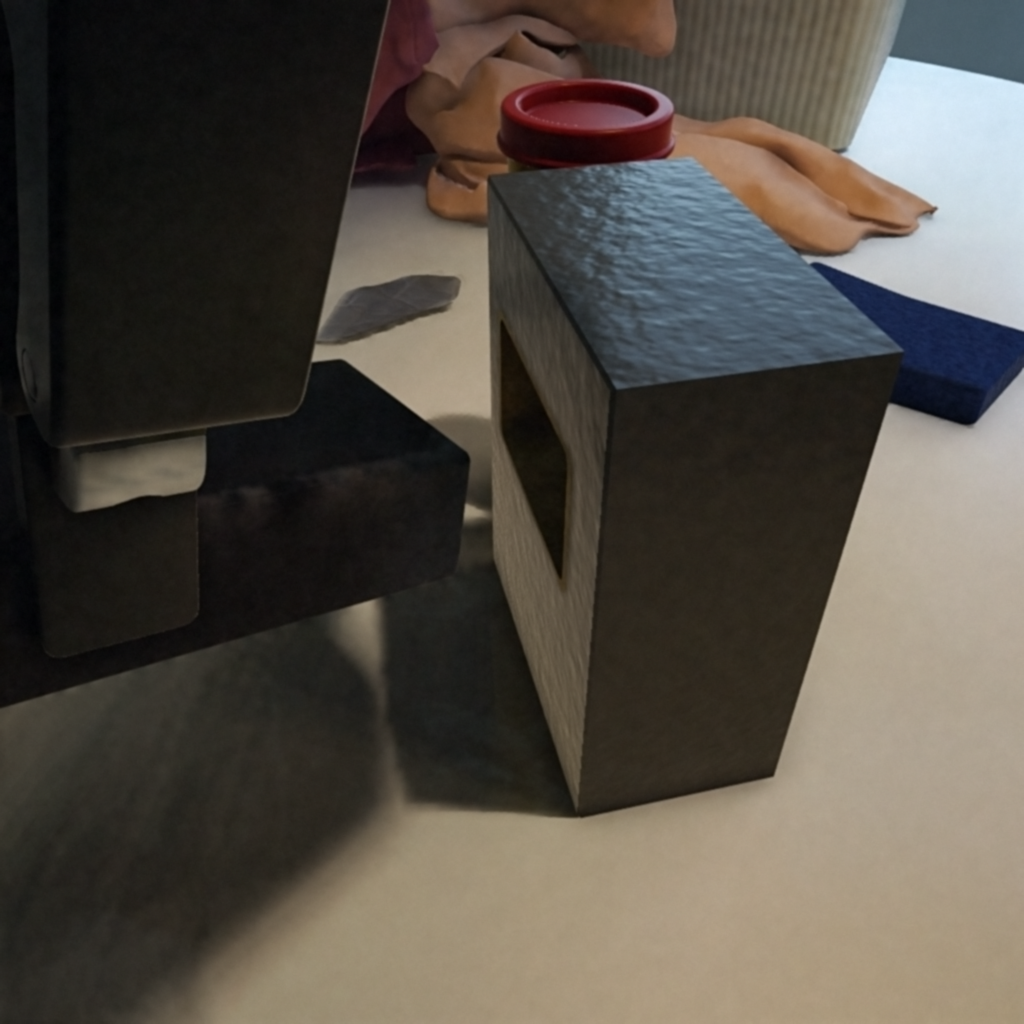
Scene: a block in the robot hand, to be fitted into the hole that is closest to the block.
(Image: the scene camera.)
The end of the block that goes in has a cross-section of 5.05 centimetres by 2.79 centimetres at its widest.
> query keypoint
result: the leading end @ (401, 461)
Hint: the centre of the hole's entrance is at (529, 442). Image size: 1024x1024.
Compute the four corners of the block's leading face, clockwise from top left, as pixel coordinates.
(347, 355), (477, 453), (461, 577), (341, 467)
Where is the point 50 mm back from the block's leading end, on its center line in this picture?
(154, 510)
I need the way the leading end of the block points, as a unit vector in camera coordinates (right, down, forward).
[0.80, -0.20, 0.57]
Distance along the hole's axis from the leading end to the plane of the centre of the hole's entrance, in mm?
27 mm
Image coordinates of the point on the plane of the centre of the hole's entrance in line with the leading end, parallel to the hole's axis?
(529, 443)
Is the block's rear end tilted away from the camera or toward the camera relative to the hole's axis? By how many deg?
toward, 25.1°
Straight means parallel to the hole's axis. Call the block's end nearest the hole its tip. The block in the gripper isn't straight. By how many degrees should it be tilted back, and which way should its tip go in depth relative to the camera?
25.1°, tip toward the camera
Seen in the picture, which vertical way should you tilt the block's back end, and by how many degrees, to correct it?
Up, 2.8°
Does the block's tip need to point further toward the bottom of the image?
Yes
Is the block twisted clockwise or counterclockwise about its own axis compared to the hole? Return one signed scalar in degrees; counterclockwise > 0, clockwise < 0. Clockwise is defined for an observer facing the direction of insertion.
6.3
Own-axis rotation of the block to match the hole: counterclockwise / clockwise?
clockwise
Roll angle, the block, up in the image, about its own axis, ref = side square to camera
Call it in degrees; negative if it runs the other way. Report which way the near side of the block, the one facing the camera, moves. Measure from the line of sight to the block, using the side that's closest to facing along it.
-31.3
